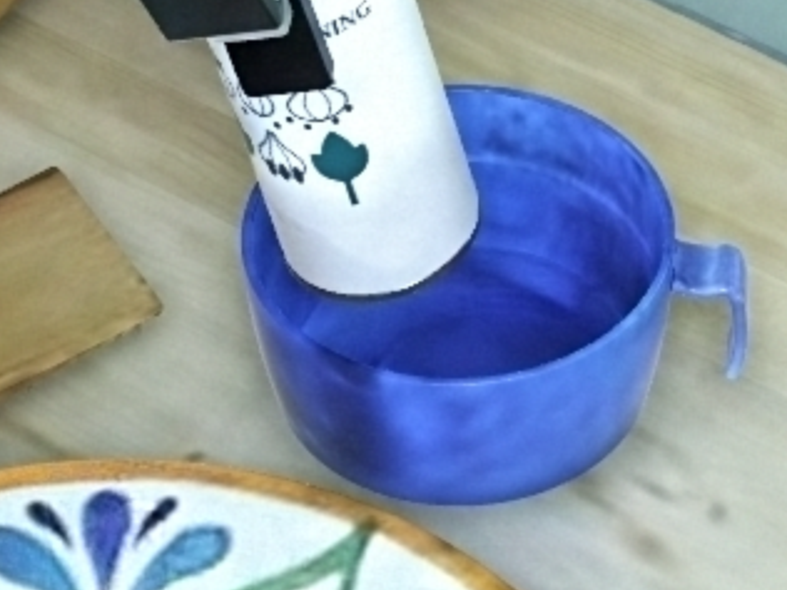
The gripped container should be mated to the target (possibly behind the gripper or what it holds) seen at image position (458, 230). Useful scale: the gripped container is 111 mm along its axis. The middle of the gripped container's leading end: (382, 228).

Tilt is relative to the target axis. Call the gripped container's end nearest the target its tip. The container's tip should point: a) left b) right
a
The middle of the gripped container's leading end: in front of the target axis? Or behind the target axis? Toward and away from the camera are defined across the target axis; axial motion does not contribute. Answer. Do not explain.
In front
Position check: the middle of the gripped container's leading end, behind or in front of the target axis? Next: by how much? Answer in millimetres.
In front, 14.5 mm
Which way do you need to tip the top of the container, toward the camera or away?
away
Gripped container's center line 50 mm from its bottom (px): (336, 88)
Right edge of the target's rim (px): (666, 221)
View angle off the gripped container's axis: 45°
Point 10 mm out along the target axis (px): (457, 201)
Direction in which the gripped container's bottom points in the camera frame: [0.20, 0.69, 0.70]
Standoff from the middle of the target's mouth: 15.9 mm
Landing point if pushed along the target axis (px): (384, 274)
